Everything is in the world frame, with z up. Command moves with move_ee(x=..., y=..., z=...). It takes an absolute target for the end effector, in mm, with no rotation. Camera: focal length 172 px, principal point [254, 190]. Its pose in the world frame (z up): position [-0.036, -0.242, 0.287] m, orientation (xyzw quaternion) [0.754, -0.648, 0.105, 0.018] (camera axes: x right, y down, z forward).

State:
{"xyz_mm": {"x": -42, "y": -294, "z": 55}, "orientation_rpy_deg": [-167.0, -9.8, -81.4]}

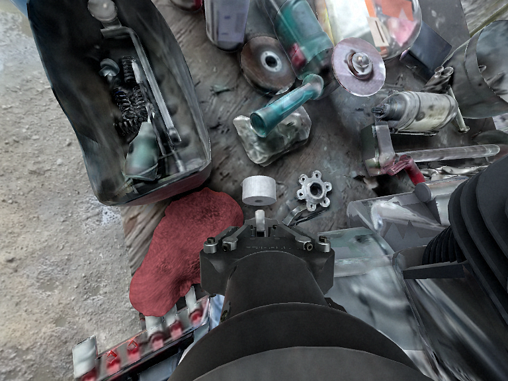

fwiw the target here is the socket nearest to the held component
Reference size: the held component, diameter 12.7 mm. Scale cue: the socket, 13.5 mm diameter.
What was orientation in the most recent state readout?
[-167.0, -9.8, -81.4]
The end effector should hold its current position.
move_ee(x=-42, y=-294, z=55)
